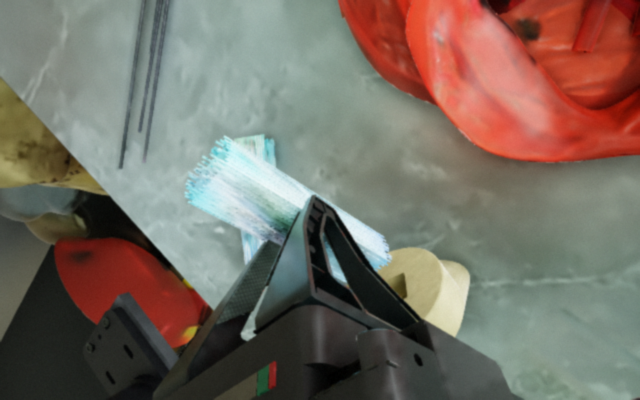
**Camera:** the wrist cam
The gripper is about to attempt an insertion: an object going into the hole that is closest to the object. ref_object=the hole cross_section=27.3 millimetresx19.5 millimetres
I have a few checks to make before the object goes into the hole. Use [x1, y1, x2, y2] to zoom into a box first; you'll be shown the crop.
[210, 100, 480, 370]
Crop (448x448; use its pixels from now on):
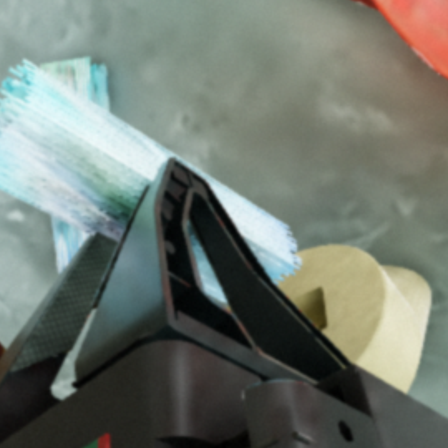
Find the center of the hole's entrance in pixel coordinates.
(288, 322)
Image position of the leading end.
(267, 271)
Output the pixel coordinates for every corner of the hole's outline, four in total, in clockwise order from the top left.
(253, 318), (322, 284), (328, 327), (253, 361)
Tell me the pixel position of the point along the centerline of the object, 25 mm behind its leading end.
(211, 239)
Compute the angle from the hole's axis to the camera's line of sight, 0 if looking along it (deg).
54
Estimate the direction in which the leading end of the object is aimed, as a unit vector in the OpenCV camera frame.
[0.72, 0.46, 0.52]
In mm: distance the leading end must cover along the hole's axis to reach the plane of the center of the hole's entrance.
19.8 mm
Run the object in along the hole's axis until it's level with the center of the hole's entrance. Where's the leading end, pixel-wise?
(302, 312)
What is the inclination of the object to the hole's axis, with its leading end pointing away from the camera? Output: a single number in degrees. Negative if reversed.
12
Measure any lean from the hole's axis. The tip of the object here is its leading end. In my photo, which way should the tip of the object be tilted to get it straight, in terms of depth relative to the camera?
Toward the camera
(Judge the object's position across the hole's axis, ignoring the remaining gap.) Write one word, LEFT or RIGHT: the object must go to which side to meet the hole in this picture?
LEFT
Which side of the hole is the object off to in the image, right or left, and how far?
Right, 5.7 mm
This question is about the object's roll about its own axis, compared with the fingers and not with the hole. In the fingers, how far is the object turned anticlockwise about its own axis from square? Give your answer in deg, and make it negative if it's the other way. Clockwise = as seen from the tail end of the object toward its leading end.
0
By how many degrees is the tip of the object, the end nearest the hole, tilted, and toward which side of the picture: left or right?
15° to the right
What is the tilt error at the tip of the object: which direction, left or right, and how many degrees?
Right, 15°
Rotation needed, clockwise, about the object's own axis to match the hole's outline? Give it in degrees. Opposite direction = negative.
0
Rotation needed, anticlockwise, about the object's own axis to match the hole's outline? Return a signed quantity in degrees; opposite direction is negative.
0
